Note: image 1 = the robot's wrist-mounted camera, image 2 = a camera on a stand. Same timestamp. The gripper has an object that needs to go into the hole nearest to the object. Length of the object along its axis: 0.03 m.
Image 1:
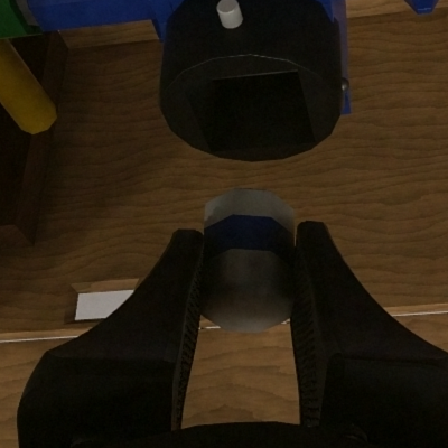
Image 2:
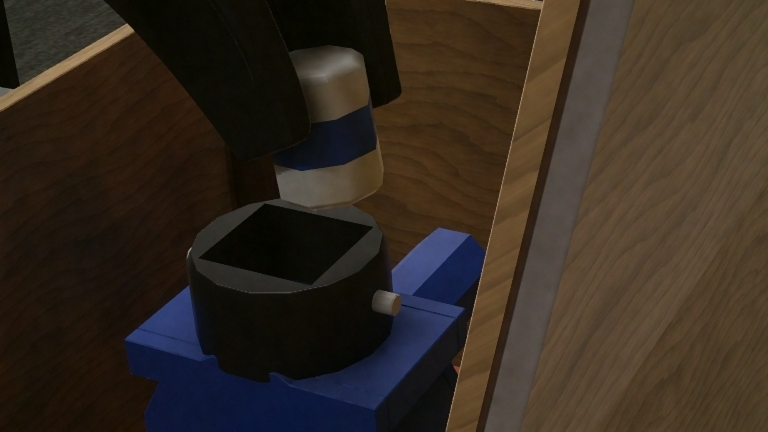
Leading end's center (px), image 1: [248, 211]
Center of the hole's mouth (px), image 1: [251, 113]
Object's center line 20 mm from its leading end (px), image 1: [246, 276]
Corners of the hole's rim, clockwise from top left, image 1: [179, 81], [297, 69], [316, 142], [210, 152]
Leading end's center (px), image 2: [334, 191]
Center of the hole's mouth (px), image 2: [286, 242]
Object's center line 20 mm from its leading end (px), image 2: [317, 105]
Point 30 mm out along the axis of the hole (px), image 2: [273, 123]
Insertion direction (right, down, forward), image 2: [0.06, 0.87, 0.48]
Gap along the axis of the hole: 18 mm
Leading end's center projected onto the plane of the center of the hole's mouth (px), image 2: [341, 264]
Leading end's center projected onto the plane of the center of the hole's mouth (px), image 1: [250, 151]
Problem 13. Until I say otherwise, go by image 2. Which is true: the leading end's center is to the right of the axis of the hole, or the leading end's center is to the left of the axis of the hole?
Right
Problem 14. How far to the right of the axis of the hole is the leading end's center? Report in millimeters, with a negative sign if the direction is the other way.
12
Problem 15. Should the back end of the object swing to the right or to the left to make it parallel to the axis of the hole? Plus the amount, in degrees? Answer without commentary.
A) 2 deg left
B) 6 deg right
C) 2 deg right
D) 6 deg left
B
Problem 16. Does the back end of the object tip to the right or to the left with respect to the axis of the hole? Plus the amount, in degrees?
6 deg left
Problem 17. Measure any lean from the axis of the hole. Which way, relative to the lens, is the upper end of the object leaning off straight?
Away from the lens
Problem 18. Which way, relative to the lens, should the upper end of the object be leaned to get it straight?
Toward the lens
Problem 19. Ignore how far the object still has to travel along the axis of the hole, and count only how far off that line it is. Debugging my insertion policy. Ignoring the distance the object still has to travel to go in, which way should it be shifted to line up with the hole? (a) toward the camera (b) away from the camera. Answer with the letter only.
b
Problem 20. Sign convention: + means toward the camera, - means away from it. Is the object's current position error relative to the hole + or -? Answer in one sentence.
The error is +.
